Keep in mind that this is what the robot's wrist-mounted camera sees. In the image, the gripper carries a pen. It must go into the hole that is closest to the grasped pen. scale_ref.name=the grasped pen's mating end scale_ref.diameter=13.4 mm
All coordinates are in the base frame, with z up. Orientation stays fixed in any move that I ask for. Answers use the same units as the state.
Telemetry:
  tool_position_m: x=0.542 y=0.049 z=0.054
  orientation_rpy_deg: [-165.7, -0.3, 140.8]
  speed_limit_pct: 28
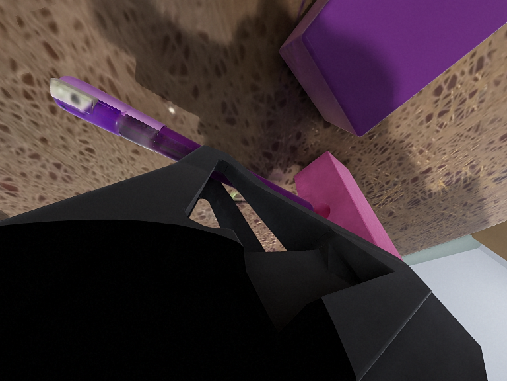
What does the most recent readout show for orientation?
[-165.7, -0.3, 140.8]
